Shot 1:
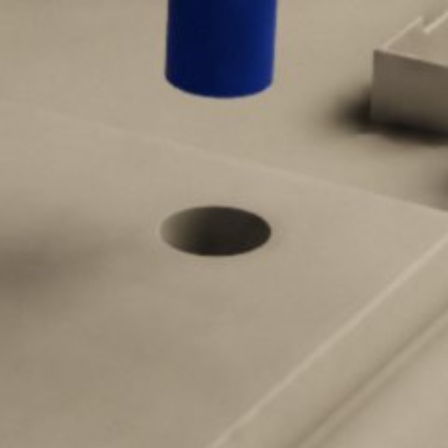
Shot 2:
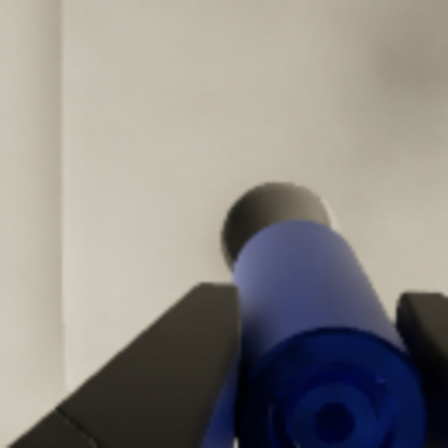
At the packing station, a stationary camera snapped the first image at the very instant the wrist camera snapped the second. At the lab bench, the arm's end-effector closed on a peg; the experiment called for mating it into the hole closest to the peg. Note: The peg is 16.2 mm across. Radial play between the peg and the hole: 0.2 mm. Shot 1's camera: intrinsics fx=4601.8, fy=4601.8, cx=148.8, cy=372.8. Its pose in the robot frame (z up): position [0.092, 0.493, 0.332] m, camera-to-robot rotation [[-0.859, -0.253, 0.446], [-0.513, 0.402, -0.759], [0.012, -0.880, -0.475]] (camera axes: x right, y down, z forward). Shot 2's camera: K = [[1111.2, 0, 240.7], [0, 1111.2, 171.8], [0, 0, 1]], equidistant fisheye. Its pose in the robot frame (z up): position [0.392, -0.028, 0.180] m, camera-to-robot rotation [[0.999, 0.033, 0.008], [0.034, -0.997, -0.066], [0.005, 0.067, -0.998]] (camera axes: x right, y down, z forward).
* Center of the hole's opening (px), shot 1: [214, 230]
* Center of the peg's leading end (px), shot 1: [218, 80]
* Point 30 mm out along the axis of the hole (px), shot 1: [218, 49]
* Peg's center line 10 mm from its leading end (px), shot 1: [221, 16]
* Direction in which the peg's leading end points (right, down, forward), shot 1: [-0.04, 0.91, 0.42]
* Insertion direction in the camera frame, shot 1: [-0.01, 0.88, 0.47]
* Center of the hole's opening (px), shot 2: [280, 239]
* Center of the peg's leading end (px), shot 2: [296, 283]
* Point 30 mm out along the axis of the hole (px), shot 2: [290, 272]
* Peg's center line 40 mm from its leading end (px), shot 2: [324, 389]
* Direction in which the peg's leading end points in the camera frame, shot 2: [-0.01, -0.14, 0.99]
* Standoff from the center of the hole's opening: 23.8 mm
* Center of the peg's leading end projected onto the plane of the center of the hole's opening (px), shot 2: [287, 256]
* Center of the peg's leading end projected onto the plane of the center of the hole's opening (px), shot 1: [215, 222]

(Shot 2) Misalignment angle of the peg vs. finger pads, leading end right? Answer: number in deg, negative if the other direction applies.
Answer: 0

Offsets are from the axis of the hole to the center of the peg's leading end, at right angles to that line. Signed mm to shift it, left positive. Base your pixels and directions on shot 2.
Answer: 1.1 mm

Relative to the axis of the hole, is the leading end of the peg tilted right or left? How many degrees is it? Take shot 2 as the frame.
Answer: 0°

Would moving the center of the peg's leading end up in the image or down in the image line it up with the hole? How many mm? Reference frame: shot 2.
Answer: Up, 2.4 mm

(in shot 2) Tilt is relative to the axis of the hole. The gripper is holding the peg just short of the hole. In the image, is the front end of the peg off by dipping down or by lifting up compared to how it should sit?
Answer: up

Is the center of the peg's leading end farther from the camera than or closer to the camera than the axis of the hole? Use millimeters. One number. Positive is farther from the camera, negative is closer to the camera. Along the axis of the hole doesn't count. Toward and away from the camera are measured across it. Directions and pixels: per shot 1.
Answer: +2.6

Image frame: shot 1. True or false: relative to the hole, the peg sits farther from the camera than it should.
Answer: True
